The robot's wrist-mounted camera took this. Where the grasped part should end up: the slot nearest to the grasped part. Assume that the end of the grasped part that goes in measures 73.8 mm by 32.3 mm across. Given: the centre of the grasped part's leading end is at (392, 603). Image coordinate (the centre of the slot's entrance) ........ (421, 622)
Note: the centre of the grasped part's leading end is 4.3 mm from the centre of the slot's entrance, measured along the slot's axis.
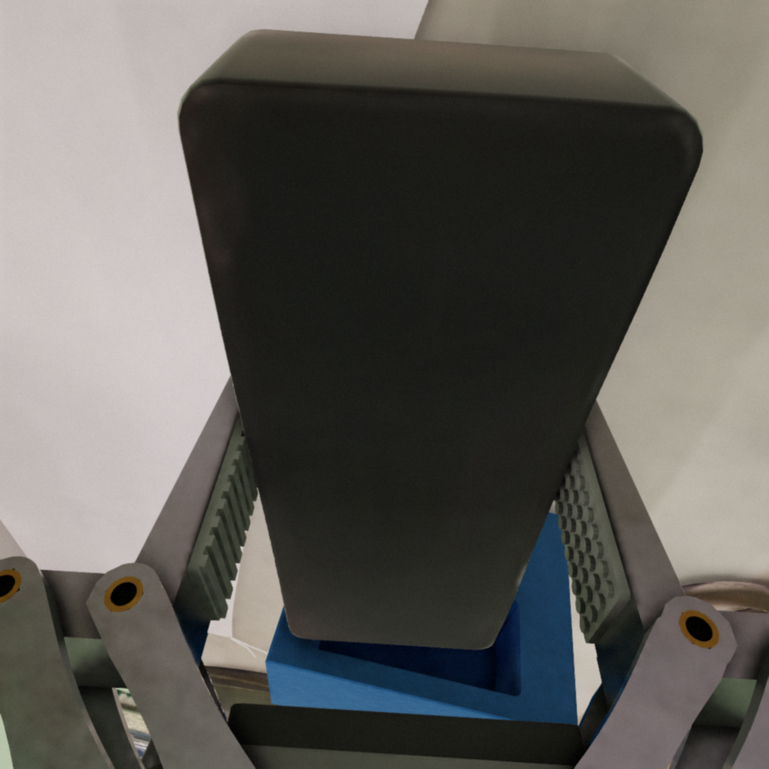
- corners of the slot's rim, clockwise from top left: (334, 558), (521, 600), (520, 697), (310, 647)
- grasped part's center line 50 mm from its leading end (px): (399, 533)
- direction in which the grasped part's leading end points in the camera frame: [-0.03, 0.73, 0.69]
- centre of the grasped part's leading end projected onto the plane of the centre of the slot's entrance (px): (391, 608)
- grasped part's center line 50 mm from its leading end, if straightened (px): (409, 536)
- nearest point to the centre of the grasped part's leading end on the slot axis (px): (422, 618)

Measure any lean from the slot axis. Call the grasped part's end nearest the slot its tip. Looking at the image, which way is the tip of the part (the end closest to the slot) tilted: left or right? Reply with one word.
right

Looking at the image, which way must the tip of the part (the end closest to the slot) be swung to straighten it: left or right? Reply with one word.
left

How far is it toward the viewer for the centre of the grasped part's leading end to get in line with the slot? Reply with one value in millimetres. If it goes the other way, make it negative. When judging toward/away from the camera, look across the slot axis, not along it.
+1.2

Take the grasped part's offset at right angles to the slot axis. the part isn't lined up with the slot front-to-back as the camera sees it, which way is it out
back, away from the camera

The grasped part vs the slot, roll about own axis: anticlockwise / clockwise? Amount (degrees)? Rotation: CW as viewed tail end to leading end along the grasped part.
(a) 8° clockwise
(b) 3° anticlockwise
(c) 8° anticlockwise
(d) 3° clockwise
c
